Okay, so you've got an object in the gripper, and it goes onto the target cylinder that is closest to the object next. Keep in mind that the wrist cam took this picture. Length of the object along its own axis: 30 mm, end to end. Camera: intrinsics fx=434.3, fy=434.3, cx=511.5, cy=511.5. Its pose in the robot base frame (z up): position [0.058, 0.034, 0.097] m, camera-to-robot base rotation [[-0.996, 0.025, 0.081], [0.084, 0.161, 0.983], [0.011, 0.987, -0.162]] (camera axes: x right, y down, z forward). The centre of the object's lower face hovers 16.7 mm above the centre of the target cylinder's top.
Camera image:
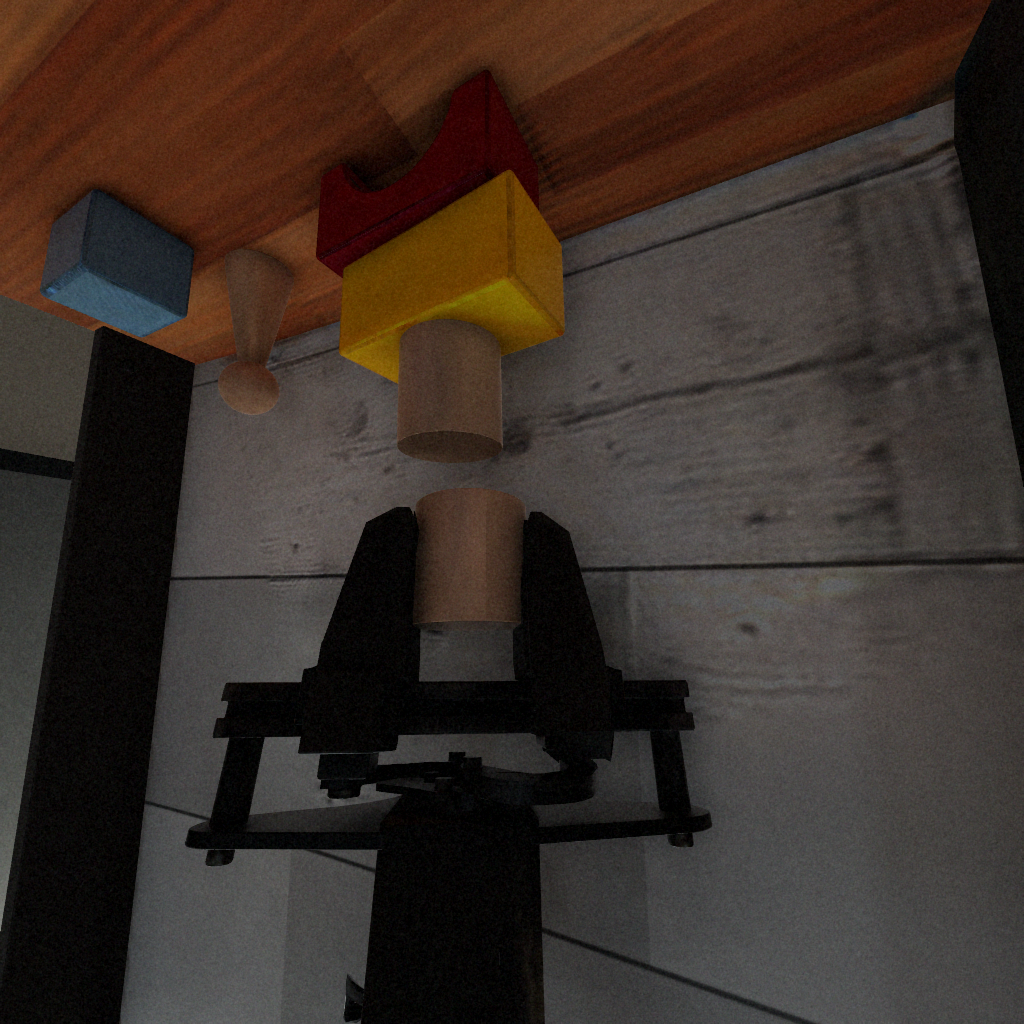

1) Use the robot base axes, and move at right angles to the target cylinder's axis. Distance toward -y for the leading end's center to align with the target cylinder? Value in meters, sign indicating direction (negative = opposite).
-0.0012
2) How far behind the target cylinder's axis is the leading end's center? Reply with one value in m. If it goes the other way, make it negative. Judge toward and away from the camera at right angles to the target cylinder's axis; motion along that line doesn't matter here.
-0.0024
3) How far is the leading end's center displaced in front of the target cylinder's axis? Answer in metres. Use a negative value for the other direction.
0.0024
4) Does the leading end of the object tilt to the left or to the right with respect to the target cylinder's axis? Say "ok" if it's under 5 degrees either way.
ok
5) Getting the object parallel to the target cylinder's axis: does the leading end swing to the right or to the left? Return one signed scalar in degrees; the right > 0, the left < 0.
-1
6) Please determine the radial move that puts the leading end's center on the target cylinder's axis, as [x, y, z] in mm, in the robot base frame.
[6.0, 1.2, 0.0]
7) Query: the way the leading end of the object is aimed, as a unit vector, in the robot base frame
[0.02, 0.17, -0.98]
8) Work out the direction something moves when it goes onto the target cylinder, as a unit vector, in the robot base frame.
[0.00, 0.00, -1.00]
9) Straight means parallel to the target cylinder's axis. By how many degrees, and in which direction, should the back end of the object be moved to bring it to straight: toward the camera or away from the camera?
10°, away from the camera
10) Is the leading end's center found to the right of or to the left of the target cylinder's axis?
Right
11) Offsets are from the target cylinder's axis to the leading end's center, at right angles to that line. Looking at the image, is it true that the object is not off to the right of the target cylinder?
No
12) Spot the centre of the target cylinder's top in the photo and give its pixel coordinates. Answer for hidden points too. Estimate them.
(450, 449)
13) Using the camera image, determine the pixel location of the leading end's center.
(471, 508)
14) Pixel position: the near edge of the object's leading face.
(473, 487)
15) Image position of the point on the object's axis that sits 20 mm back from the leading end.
(470, 584)
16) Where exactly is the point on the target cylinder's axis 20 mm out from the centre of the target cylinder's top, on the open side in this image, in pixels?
(449, 521)
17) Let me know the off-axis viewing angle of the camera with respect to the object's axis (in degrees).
70
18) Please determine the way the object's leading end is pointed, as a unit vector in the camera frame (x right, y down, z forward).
[-0.02, -0.94, 0.33]
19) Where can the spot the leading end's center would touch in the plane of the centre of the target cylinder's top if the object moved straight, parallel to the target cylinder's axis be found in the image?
(471, 447)
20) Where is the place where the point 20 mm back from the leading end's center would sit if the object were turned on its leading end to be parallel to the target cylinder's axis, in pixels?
(470, 585)
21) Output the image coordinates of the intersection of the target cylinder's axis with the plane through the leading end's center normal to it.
(449, 509)
